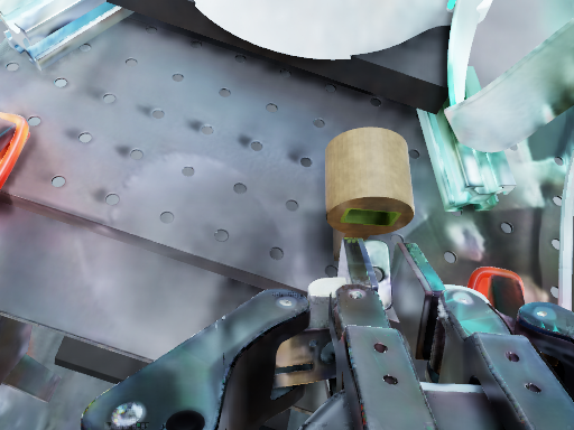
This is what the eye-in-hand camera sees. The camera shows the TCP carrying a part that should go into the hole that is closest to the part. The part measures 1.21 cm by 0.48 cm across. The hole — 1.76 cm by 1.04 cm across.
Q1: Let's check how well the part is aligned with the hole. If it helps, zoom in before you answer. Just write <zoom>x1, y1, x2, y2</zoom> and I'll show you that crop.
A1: <zoom>310, 190, 430, 310</zoom>
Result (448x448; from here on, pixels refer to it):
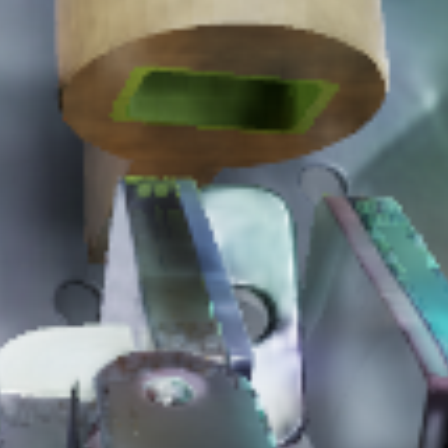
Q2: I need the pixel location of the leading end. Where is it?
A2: (227, 191)
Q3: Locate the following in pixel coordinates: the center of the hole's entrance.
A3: (221, 101)
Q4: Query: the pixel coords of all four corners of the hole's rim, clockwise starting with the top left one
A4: (147, 69), (326, 85), (291, 132), (120, 117)
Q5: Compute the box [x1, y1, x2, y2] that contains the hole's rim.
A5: [120, 69, 326, 132]
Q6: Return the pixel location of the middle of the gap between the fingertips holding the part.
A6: (241, 283)
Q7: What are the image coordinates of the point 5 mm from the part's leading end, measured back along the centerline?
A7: (230, 240)
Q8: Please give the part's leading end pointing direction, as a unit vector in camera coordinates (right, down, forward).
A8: [0.00, -0.93, 0.37]
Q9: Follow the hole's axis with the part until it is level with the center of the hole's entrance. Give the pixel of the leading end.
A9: (222, 112)
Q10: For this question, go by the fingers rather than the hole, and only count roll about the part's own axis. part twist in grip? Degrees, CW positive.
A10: -7°
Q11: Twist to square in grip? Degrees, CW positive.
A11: +7°
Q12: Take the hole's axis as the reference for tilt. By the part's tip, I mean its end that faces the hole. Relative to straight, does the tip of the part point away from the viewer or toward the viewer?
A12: toward
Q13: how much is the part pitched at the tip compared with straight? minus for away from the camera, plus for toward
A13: +6°
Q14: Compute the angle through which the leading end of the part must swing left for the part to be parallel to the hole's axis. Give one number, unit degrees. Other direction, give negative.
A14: 0
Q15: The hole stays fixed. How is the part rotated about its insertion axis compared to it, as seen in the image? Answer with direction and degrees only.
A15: counterclockwise 14 degrees
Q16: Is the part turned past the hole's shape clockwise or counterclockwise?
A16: counterclockwise
